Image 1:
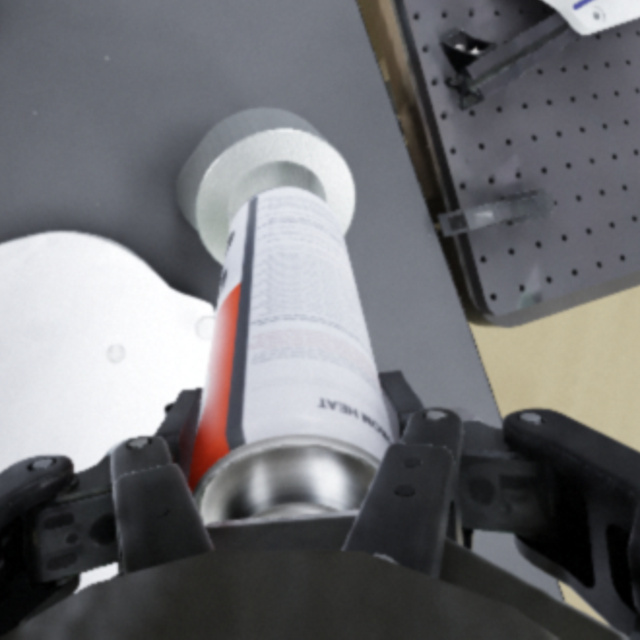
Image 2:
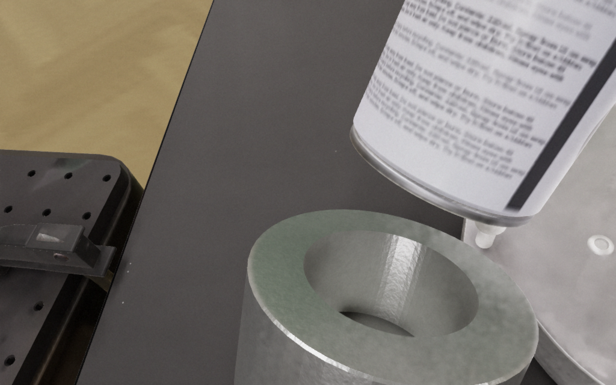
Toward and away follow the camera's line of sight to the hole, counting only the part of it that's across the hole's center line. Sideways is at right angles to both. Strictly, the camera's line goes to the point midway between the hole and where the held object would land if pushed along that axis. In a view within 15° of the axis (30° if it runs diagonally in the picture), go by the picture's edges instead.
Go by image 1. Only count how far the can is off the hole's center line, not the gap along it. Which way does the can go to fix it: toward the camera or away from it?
Away from the camera, 4.6 mm.
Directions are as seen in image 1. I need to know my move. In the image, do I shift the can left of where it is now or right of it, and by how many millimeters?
Right of it, 3.1 mm
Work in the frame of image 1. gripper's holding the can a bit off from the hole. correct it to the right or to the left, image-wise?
to the right
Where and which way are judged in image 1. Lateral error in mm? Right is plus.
-3.1 mm
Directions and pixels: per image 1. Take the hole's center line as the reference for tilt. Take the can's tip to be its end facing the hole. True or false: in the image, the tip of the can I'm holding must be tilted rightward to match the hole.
False
